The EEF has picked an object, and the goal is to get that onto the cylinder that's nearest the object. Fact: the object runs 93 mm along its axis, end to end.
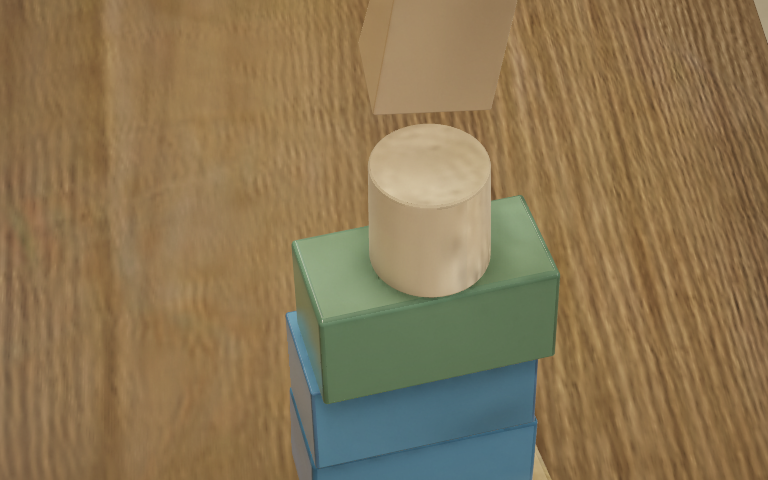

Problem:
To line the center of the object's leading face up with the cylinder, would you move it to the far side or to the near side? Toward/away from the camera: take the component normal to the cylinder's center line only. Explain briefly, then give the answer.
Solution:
Lower end at (424, 81), cylinder at (429, 163)
Gap along the axis ≈ 26.8 mm
Pushed straight on, it lands at (424, 168)
Its miss has a component of 5.2 px to the near side
Scale that way ≈ 2.89 px/mm
Offset = 5.2 / 2.89 = 1.8 mm
Final answer: far side
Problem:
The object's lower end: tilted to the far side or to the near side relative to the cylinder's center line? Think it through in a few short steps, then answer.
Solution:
Lower end at (424, 81)
20 mm back along its center line: (439, 22)
If it were straight, that would be at (423, 12)
The difference has a component of 8.2 px to the near side
At about 2.88 px/mm, that's 8.2 / 2.88 = 2.8 mm
Its rear end leans asin(2.8 / 20) = 8° that way, so its lower end points to the far side
Final answer: far side
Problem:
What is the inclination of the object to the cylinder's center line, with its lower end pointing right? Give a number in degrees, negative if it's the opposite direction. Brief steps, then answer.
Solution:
Lower end at (424, 81)
20 mm back along its center line: (439, 22)
If it were straight, that would be at (423, 12)
The difference has a component of 15.9 px right
At about 4.57 px/mm, that's 15.9 / 4.57 = 3.5 mm
Its rear end leans asin(3.5 / 20) = 10° that way, so its lower end points left
Final answer: -10
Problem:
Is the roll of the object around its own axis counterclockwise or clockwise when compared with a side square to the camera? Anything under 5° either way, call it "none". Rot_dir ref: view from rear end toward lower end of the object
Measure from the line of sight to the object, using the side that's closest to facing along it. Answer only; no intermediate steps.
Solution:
counterclockwise
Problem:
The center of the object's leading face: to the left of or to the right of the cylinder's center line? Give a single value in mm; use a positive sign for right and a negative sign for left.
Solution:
-1.0
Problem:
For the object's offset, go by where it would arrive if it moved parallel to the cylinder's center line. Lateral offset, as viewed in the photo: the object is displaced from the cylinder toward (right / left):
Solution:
Left
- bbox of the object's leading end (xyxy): [357, 47, 491, 116]
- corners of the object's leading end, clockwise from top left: (357, 52), (473, 47), (491, 110), (372, 116)
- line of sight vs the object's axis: 42°
